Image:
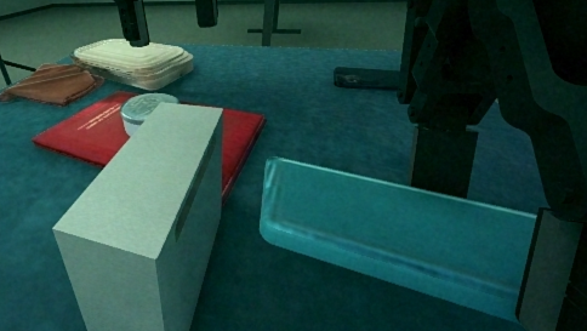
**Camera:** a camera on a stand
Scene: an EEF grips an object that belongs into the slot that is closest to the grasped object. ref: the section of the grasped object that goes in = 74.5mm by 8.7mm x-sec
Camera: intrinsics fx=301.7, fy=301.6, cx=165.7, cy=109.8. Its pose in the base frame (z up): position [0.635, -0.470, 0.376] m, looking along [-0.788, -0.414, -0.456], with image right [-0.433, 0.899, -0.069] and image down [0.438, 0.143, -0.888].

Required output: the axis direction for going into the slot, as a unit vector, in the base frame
[0.09, -1.00, 0.00]
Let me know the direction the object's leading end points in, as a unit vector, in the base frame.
[0.11, -0.99, 0.08]
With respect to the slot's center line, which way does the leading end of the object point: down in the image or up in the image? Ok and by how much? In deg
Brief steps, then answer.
Leading end at [262, 188]
50 mm back along its center line: [384, 217]
If it were straight, that would be at [388, 212]
The difference has a component of 6.0 px down in the image
At about 2.46 px/mm, that's 6.0 / 2.46 = 2.4 mm
Its tail end leans asin(2.4 / 50) = 3° that way, so its leading end points up in the image
Answer: 3° up
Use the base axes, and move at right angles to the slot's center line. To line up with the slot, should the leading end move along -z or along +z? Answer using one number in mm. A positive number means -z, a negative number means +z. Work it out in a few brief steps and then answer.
Move down in the image ≈ -0.1 mm, along [0.65, 0.06, -0.76]
Move farther from the camera ≈ -0.2 mm, along [-0.75, -0.06, -0.65]
z: -0.1 × -0.76 + -0.2 × -0.65 = 0.2 mm
Answer: -0.2
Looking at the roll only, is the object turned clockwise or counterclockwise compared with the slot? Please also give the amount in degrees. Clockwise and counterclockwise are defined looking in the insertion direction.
15° clockwise
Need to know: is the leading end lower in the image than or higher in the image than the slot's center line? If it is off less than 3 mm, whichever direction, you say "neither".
neither
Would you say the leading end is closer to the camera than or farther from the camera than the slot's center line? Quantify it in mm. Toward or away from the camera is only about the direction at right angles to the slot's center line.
Can't tell exactly from this view: somewhere between 7.0 mm closer and 6.0 mm farther. I'd look again from closer, or from another side.
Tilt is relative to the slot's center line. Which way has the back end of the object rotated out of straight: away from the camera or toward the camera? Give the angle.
Away from the camera, 4°
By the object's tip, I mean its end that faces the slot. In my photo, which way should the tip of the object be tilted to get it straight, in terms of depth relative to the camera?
Away from the camera
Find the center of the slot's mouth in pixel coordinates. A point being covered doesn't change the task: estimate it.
[199, 176]
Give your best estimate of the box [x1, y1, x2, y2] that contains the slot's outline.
[175, 133, 216, 242]
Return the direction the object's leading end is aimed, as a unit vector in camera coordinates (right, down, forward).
[-0.94, -0.17, 0.29]
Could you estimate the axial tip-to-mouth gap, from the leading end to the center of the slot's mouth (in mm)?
30.3
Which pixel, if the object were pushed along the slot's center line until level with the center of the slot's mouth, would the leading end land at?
[199, 177]
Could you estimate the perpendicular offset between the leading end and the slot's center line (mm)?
0.2
